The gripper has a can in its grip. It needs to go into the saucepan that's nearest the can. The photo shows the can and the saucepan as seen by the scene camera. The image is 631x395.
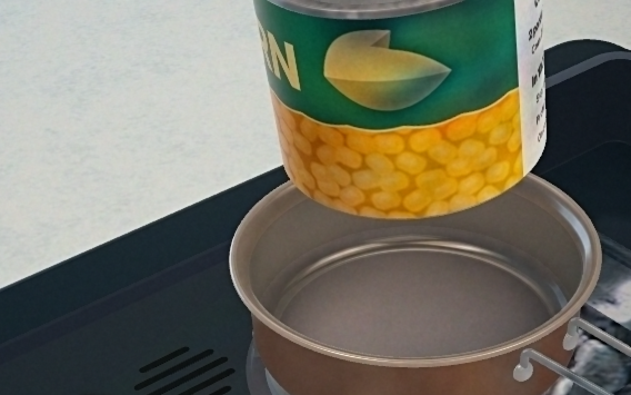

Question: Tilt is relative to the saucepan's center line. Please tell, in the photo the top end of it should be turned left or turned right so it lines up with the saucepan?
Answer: right
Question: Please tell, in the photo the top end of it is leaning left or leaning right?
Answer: left
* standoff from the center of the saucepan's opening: 31.9 mm
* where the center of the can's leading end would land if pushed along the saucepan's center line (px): (415, 245)
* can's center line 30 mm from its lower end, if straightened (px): (410, 33)
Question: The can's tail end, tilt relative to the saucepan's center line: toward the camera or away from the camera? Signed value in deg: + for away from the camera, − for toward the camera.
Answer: -3
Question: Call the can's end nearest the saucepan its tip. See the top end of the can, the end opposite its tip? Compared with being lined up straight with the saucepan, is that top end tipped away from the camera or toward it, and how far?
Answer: Toward the camera, 3 degrees.
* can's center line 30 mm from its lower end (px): (401, 36)
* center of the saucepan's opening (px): (413, 245)
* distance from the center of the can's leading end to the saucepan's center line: 0.4 mm
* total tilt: 5°
